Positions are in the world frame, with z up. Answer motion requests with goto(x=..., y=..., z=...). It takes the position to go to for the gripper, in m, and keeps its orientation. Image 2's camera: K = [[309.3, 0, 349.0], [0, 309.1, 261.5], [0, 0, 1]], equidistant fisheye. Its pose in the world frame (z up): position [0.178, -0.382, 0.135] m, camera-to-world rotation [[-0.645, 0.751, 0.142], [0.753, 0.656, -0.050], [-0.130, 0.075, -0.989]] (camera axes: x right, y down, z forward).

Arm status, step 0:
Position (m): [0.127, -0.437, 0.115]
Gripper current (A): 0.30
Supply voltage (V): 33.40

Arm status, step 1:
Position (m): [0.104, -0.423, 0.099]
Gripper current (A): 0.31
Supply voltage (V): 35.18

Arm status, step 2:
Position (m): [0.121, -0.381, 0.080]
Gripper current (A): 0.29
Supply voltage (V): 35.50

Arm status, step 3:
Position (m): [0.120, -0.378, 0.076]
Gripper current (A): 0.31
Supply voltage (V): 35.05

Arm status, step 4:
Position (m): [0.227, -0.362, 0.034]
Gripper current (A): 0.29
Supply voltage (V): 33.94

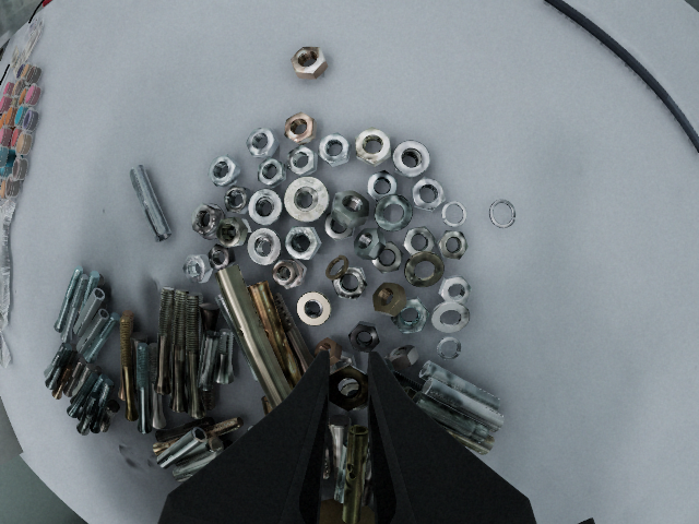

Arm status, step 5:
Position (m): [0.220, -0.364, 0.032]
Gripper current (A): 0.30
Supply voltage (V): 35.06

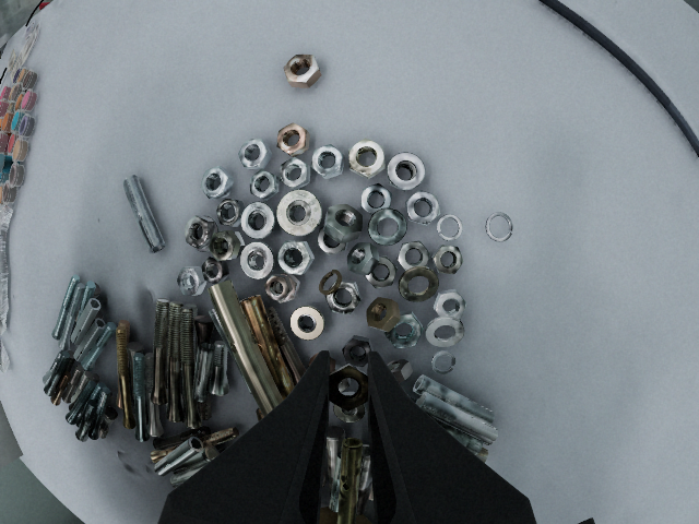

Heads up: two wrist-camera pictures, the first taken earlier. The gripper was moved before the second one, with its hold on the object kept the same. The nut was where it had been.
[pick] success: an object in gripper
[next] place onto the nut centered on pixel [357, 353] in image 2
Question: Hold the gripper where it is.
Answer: goto(x=0.220, y=-0.364, z=0.032)
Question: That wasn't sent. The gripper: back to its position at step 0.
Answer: goto(x=0.127, y=-0.437, z=0.115)
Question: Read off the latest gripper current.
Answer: 0.30 A
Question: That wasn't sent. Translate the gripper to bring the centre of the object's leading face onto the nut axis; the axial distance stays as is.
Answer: goto(x=0.217, y=-0.366, z=0.032)
